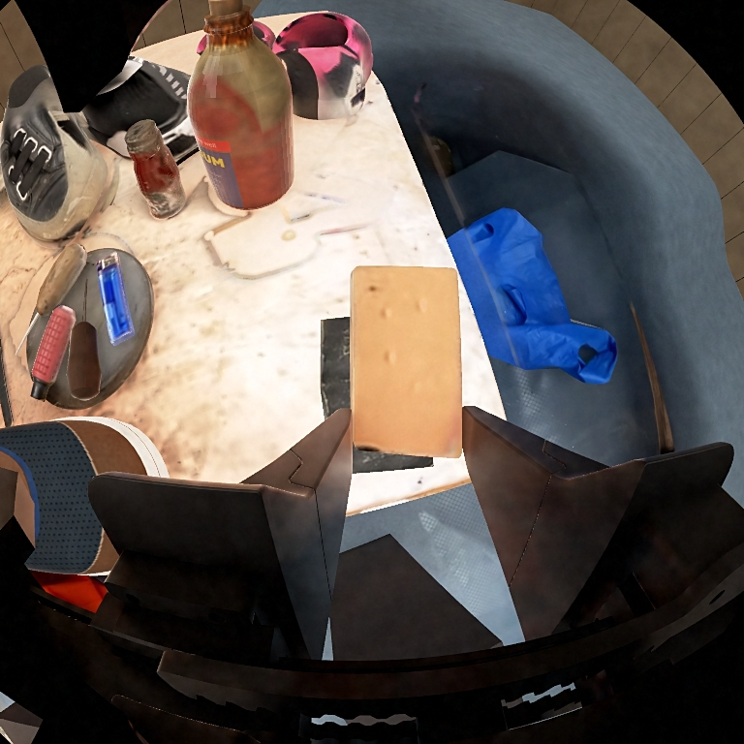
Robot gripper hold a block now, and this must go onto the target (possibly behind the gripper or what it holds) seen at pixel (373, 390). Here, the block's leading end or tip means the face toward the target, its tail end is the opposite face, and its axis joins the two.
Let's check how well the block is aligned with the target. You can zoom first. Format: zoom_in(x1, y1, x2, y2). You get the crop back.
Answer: zoom_in(90, 200, 520, 630)
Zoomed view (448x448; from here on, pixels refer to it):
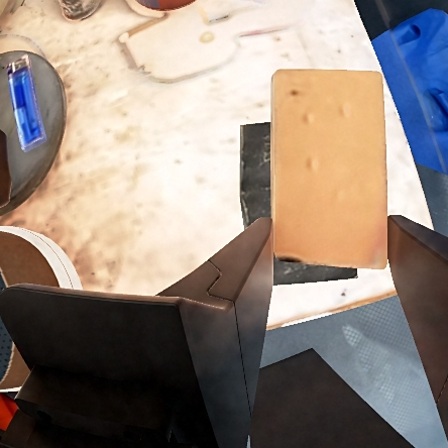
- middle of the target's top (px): (295, 198)
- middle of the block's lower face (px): (323, 164)
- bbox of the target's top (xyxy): [233, 115, 359, 292]
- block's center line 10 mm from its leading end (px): (327, 160)
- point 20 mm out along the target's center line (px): (300, 192)
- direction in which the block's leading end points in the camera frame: [-0.07, 0.08, 0.99]
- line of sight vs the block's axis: 10.7°
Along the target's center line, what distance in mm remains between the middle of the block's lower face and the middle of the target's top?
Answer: Hard to tell from nearly end-on: roughly 100 to 124 mm. A side view would settle it.
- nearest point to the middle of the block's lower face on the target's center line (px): (343, 136)
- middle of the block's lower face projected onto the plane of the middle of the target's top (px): (283, 214)
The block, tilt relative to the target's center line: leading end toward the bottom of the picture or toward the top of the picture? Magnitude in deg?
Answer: up, 9.4°
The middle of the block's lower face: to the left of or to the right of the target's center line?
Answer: left
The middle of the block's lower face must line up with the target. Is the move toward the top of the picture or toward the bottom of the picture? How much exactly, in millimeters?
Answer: up, 10.1 mm
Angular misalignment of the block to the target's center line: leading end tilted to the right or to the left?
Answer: right
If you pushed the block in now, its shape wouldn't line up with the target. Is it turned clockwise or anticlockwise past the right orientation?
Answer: It's turned clockwise past it.
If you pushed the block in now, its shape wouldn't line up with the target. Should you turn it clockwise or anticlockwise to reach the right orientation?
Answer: Turn it anticlockwise.
